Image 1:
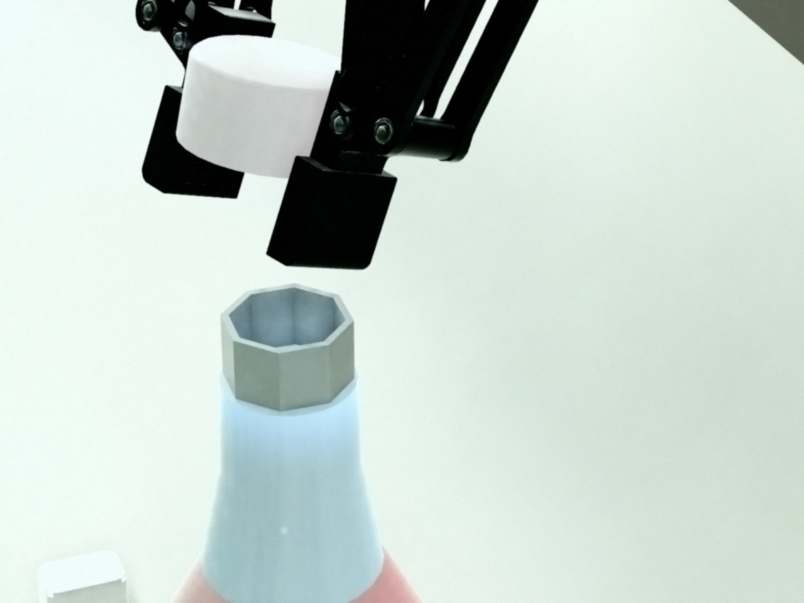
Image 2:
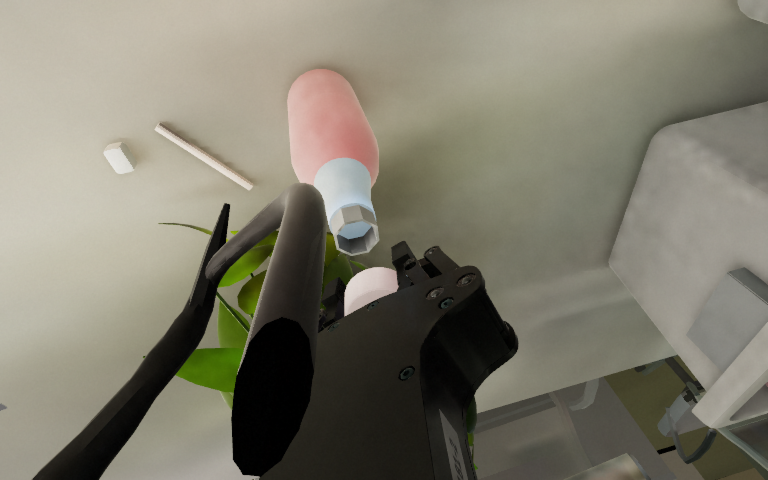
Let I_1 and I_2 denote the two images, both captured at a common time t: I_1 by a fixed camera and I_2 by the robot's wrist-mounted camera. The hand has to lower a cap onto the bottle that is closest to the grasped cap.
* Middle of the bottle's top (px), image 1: (287, 317)
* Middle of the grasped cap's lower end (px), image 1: (260, 147)
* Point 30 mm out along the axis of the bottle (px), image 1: (282, 173)
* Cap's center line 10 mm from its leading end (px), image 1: (270, 93)
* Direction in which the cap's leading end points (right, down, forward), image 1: [-0.18, 0.91, 0.36]
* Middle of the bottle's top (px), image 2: (357, 238)
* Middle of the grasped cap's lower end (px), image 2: (377, 295)
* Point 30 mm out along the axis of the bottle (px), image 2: (367, 278)
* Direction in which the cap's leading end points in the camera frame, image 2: [-0.09, -0.46, 0.89]
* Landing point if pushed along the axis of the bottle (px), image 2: (363, 243)
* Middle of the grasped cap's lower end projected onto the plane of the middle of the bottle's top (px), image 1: (266, 328)
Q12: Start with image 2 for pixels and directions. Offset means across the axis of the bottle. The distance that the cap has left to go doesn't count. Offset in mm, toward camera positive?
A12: -5 mm
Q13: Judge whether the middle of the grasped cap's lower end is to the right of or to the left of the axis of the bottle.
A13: Right
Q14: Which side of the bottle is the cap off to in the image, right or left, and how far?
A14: Right, 2 mm
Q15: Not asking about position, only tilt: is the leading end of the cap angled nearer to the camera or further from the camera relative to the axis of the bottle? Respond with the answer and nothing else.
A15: Further
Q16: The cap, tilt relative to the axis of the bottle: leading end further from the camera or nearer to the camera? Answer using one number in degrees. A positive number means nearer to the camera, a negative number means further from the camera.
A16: -13
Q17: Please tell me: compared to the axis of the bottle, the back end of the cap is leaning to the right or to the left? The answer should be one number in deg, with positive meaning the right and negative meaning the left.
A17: -5
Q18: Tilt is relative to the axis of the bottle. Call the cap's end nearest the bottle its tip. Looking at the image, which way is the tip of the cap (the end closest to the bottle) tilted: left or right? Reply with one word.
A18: right
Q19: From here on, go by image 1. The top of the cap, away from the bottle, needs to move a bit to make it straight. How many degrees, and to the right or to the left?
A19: 11° to the left
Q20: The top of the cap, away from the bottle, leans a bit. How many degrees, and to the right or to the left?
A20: 11° to the right
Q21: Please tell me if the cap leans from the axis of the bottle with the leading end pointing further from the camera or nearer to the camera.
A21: Nearer
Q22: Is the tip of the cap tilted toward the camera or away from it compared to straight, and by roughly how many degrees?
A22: Toward the camera, 9°
